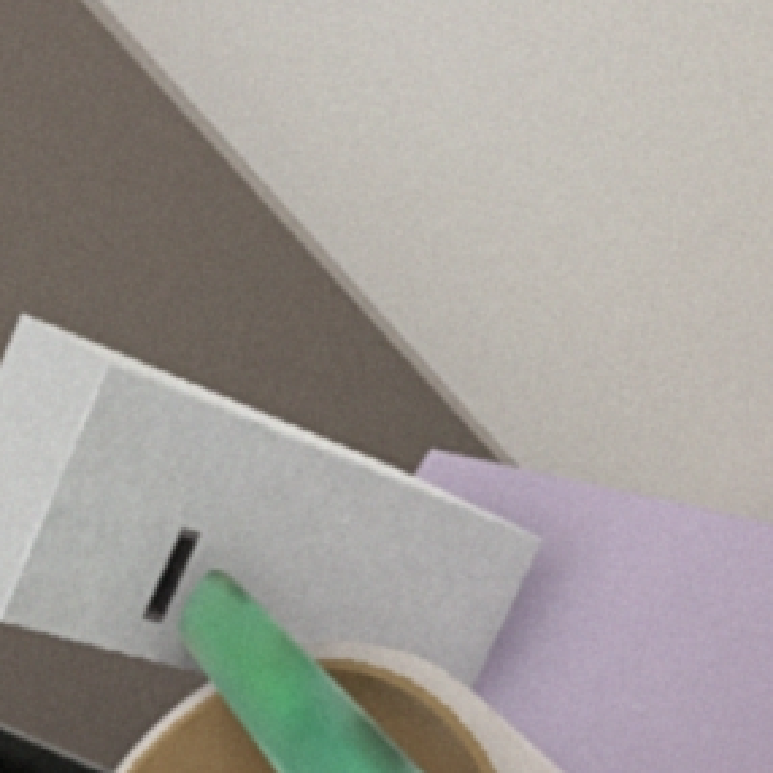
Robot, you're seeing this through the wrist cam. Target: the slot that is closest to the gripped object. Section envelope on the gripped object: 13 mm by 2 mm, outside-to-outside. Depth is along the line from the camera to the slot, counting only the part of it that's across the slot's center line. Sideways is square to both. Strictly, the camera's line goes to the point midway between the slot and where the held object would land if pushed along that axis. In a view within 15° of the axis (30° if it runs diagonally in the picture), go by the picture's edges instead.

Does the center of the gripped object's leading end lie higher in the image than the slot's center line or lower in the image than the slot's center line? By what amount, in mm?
0 mm
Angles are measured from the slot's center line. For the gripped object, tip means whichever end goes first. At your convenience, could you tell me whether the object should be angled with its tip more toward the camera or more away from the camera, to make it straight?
Toward
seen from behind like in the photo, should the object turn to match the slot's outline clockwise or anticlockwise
anticlockwise
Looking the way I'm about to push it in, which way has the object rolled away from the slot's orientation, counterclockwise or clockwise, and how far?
Clockwise, 7°.
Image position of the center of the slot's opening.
[171, 575]
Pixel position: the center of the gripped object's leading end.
[196, 595]
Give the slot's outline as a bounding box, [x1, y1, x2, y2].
[147, 535, 196, 615]
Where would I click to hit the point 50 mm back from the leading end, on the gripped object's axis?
[330, 754]
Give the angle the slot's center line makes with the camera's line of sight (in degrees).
33°
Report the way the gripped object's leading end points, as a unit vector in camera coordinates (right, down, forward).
[-0.29, -0.24, 0.93]
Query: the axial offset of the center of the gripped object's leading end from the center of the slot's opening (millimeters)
9 mm
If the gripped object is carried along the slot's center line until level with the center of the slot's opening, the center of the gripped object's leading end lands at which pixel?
[174, 575]
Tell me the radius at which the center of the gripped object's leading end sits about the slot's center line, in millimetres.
1 mm
